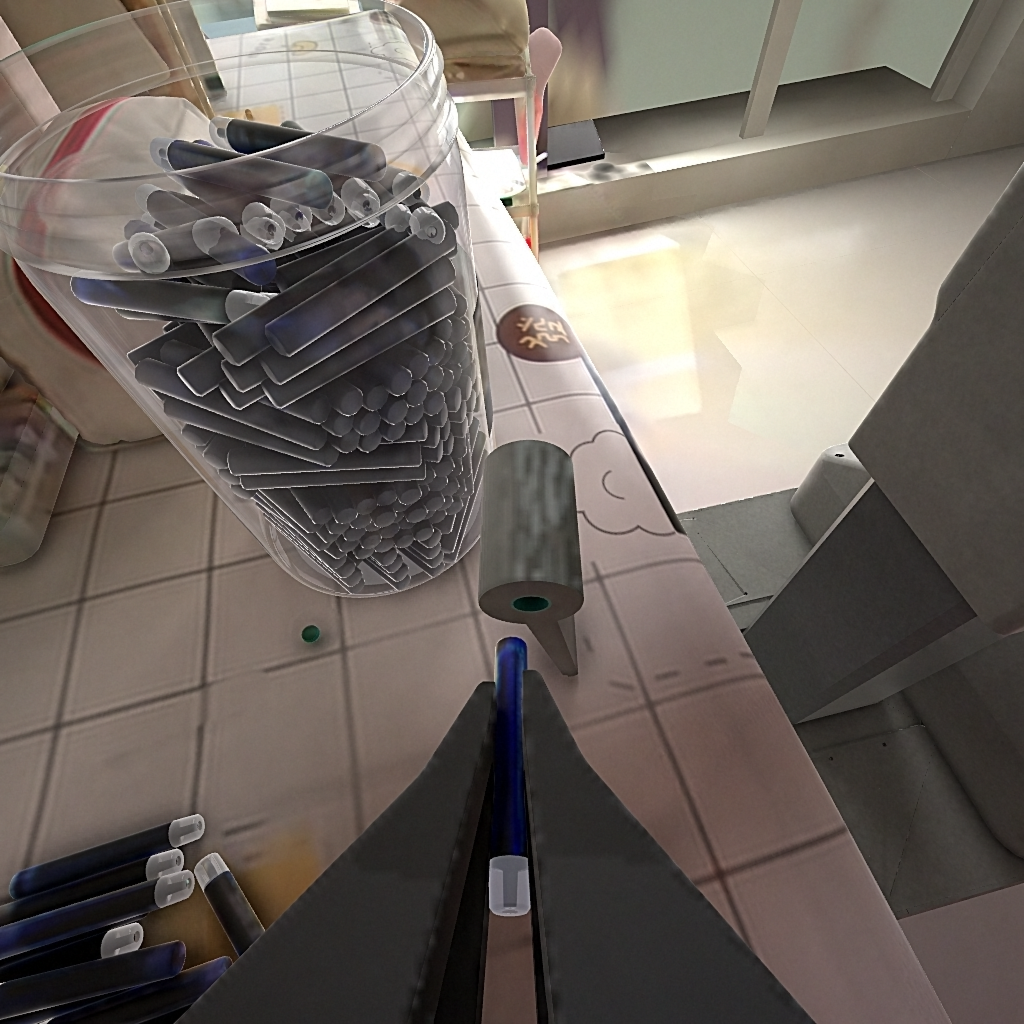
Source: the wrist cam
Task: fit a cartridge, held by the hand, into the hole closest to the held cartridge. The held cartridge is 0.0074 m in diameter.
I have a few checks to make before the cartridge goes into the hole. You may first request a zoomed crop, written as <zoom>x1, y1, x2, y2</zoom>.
<zoom>450, 490, 720, 760</zoom>
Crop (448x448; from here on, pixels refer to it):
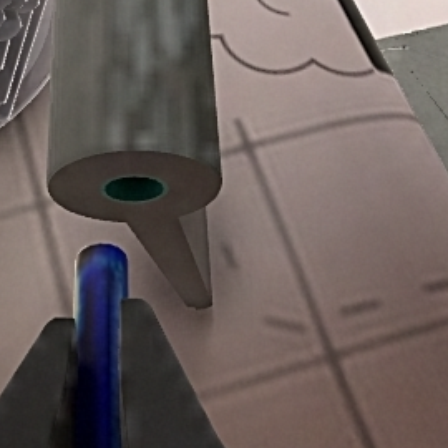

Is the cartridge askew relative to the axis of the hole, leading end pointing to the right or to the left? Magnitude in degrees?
0 deg

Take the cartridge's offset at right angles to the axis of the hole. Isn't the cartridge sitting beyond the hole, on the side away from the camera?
No

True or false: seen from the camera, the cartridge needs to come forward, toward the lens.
False

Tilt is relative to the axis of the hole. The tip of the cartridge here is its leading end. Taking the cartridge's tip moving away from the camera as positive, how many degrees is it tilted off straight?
14°
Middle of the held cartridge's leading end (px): [101, 256]
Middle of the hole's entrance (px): [134, 189]
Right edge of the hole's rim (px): [164, 189]
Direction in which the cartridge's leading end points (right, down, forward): [0.00, -0.66, 0.75]
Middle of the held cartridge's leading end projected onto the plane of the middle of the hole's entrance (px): [101, 179]
